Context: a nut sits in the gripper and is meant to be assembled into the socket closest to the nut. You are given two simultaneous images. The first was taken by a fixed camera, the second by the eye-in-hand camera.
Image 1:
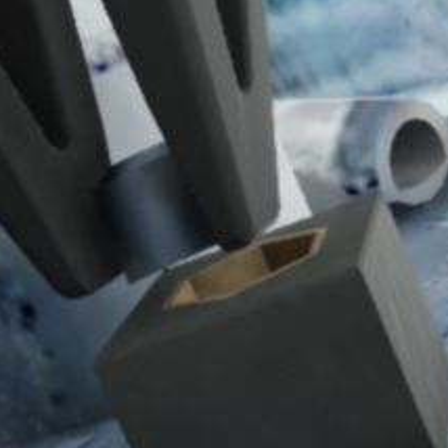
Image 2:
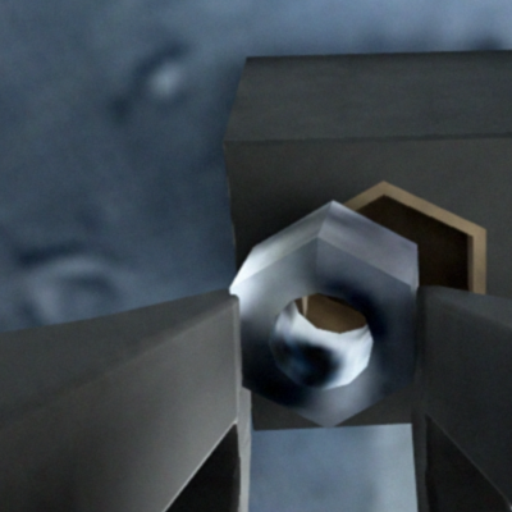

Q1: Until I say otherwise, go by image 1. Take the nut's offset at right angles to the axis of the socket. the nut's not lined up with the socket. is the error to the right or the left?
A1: to the left
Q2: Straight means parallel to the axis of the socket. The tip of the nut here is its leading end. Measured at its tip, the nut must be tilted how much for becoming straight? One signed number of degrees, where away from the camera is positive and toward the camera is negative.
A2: +11°
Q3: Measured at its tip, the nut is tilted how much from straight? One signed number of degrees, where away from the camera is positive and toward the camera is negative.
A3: -11°
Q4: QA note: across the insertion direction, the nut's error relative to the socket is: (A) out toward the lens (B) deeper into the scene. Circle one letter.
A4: B
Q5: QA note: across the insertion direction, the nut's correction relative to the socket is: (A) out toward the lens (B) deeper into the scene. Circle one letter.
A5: A
